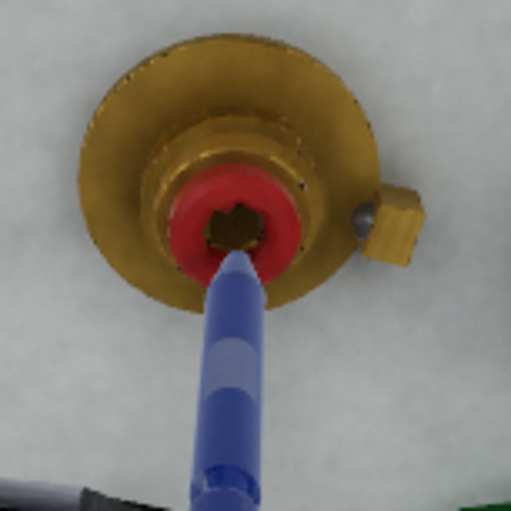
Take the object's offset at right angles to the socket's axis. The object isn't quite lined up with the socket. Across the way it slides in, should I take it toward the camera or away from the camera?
toward

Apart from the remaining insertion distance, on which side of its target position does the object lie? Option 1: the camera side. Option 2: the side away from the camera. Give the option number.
2

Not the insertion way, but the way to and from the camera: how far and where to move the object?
2.4 mm closer to the camera

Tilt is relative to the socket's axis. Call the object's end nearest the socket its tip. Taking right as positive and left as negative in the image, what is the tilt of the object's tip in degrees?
4°

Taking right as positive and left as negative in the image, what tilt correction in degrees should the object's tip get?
-4°
